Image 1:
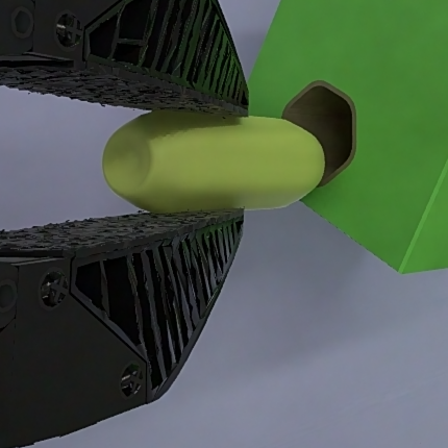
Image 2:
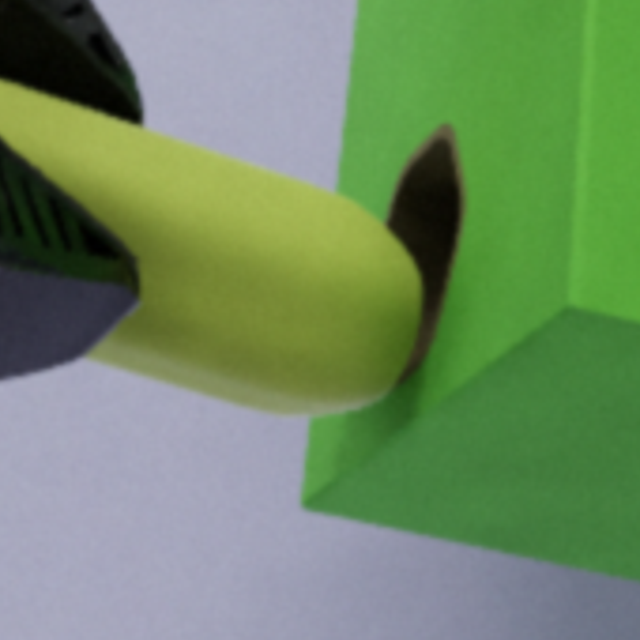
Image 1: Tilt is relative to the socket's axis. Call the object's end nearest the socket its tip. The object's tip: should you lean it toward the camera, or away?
toward

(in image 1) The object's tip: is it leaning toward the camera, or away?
away

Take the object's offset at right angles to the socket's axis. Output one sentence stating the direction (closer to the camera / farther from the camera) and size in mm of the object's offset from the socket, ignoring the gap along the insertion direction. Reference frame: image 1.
The object is 2.6 mm farther from the camera.

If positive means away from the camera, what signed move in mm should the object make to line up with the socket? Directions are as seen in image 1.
-2.6 mm

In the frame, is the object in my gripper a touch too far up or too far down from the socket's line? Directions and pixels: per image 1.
down

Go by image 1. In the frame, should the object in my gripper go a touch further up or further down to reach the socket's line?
up
